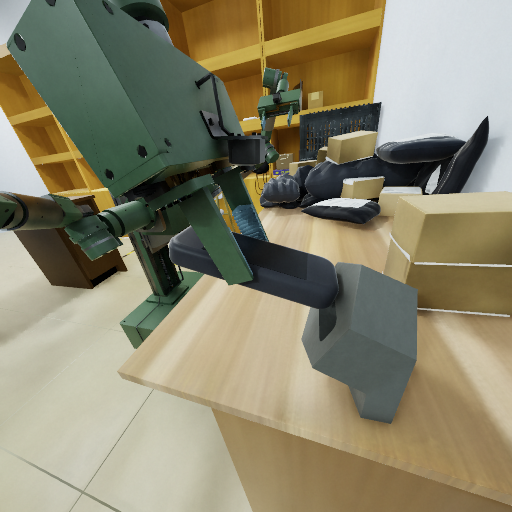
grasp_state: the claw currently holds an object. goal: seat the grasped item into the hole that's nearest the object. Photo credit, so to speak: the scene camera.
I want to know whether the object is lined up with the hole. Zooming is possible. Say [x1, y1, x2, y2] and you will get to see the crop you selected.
[60, 120, 370, 430]
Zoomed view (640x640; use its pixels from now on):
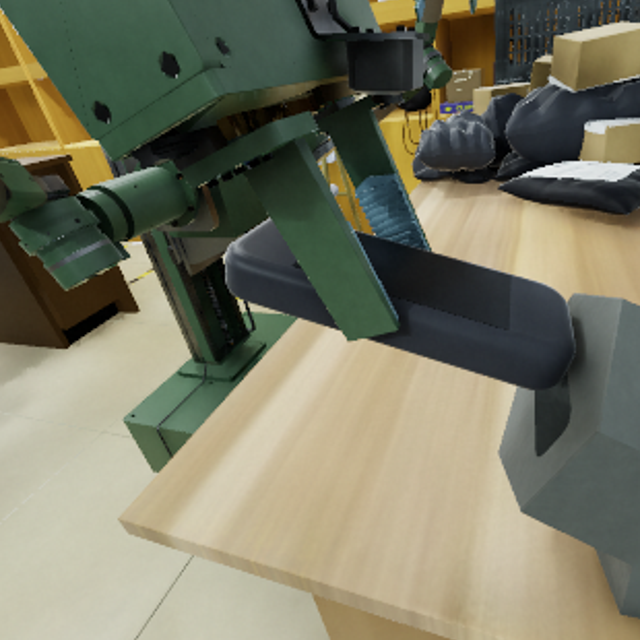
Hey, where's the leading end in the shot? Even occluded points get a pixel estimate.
(565, 340)
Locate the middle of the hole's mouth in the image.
(549, 387)
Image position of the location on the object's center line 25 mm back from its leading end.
(512, 324)
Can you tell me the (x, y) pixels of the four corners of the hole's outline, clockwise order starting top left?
(561, 325), (572, 422), (535, 463), (534, 363)
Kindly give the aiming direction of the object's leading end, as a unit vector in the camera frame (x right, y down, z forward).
[0.95, 0.28, -0.11]
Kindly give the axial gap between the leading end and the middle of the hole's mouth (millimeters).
4
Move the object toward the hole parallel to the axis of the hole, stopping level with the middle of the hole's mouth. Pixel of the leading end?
(573, 343)
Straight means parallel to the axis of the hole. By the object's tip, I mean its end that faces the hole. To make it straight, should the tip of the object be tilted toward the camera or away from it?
The tip should be tilted 3.9° away from the camera.
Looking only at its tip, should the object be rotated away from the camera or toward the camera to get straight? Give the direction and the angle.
Away from the camera, 3.9°
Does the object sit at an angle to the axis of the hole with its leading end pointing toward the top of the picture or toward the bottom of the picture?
up
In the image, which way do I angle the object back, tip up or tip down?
Tip down
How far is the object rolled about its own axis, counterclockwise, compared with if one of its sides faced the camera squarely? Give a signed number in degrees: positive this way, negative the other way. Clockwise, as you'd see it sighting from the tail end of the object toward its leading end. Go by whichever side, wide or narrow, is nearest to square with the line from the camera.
-32.9
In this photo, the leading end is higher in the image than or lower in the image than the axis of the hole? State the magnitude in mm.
23 mm higher
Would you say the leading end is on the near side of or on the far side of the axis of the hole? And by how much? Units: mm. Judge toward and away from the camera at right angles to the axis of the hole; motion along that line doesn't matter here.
Can't tell exactly from this view: probably between 12 mm to the near side and 1 mm to the near side. I'd look again from closer, or from another side.
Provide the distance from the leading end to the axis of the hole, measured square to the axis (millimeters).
23
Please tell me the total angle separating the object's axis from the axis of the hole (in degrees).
9.0
